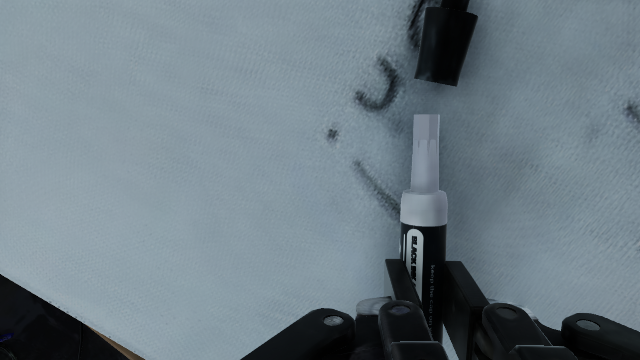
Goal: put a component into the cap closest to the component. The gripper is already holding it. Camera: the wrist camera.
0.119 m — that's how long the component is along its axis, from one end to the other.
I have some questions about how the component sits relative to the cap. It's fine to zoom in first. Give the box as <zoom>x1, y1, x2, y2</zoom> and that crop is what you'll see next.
<zoom>330, 50, 500, 220</zoom>
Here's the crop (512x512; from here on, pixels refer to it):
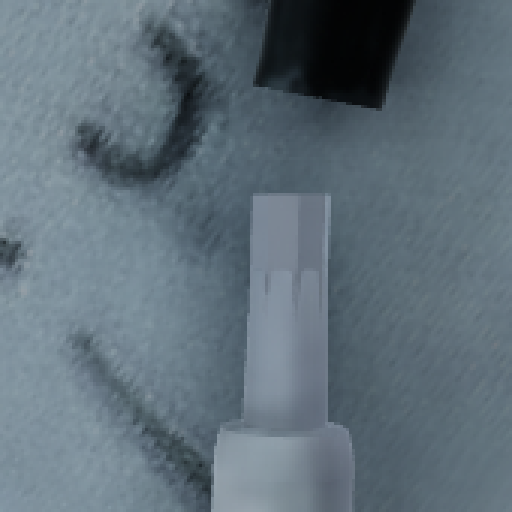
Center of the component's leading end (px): x=291, y=194
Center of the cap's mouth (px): x=316, y=98
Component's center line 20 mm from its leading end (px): x=286, y=364
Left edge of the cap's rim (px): x=273, y=89
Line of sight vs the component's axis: 89.3°
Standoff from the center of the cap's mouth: 11.3 mm
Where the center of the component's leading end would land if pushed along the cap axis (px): x=315, y=97

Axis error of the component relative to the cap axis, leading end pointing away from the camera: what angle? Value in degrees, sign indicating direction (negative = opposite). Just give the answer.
4.6

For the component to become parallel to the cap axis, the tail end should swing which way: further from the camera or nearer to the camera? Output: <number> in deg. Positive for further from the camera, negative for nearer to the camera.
4.6

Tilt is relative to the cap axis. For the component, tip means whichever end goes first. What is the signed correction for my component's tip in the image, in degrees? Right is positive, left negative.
11.8°
